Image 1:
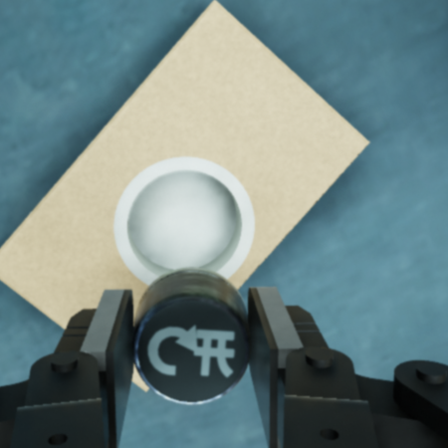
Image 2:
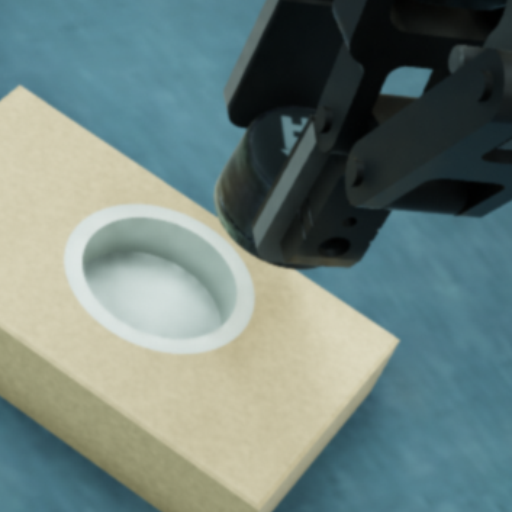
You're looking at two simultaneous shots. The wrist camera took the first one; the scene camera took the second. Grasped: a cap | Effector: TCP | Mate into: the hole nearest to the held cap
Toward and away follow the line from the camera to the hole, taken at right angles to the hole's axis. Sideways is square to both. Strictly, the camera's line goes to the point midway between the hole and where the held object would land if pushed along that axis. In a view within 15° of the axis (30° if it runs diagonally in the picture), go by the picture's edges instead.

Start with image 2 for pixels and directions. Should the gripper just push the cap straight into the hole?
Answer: No. Swing the cap's rear end 2.1° to the left and 4.1° away from the viewer, pivoting on its leading end. Shift the cap 18.1 mm to the left and 9.6 mm toward the viewer. Then guide it straight in.
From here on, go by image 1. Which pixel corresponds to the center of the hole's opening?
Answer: (184, 226)
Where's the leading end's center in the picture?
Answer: (191, 320)
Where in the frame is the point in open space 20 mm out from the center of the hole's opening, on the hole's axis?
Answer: (189, 245)
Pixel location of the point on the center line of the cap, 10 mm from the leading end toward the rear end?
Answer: (191, 336)
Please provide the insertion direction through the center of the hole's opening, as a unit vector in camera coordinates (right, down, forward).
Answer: [-0.08, -0.15, 0.99]
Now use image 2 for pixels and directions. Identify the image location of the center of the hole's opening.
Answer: (160, 276)
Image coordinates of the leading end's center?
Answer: (281, 213)
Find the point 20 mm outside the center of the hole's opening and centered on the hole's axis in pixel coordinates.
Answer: (187, 214)
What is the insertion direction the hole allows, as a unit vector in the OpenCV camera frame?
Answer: [-0.24, 0.66, 0.71]
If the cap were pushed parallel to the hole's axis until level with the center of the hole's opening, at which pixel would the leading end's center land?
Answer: (247, 283)
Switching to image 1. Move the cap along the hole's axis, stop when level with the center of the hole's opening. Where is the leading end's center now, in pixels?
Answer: (185, 290)
